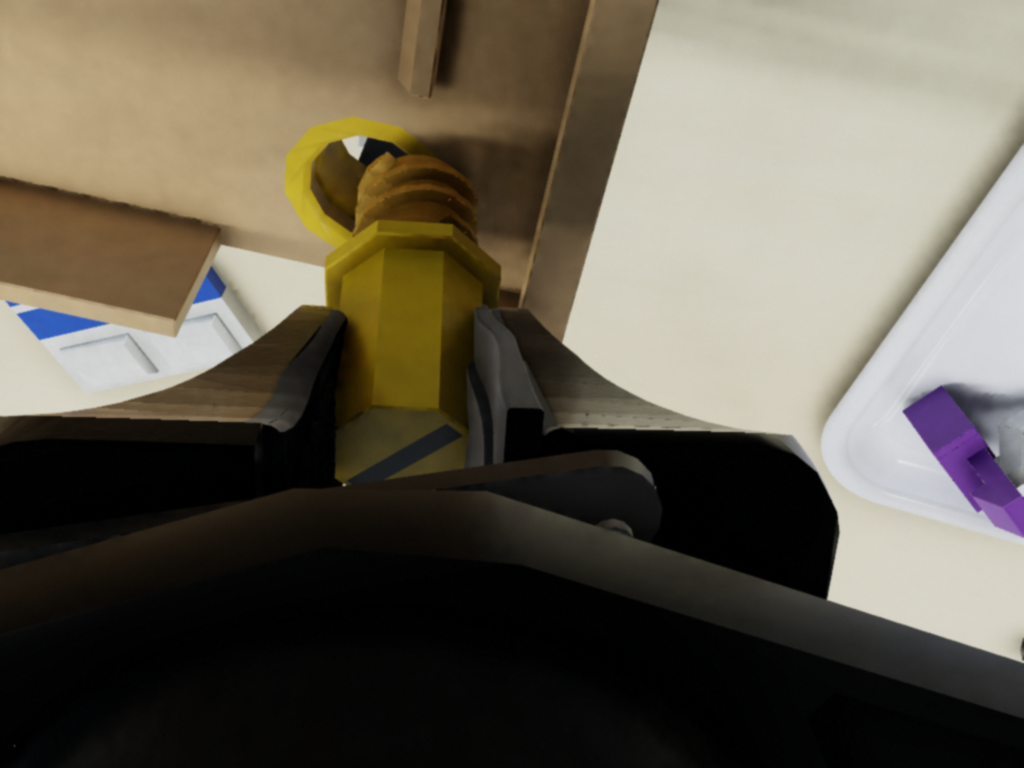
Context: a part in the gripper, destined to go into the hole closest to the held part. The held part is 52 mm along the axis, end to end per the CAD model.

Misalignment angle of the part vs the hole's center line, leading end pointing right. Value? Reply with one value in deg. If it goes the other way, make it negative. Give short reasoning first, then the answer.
Leading end at (418, 190)
50 mm back along its center line: (404, 444)
If it were straight, that would be at (341, 431)
The difference has a component of 63.7 px right
At about 8.08 px/mm, that's 63.7 / 8.08 = 7.9 mm
Its tail end leans asin(7.9 / 50) = 9° that way, so its leading end points left
Answer: -9

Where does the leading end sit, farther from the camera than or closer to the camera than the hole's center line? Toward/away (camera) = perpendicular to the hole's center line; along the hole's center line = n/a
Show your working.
Leading end at (418, 190), hole at (369, 192)
Gap along the axis ≈ 3.7 mm
Pushed straight in, it lands at (422, 176)
Its miss has a component of 33.3 px closer to the camera
Scale that way ≈ 5.04 px/mm
Offset = 33.3 / 5.04 = 6.6 mm
Answer: Closer

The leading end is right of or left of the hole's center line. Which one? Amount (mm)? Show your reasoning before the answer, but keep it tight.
Leading end at (418, 190), hole at (369, 192)
Gap along the axis ≈ 3.7 mm
Pushed straight in, it lands at (422, 176)
Its miss has a component of 45.4 px right
Scale that way ≈ 6.46 px/mm
Offset = 45.4 / 6.46 = 7.0 mm
Answer: 7.0 mm right

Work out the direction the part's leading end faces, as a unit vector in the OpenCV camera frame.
[-0.02, -0.74, 0.67]

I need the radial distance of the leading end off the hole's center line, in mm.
9.6
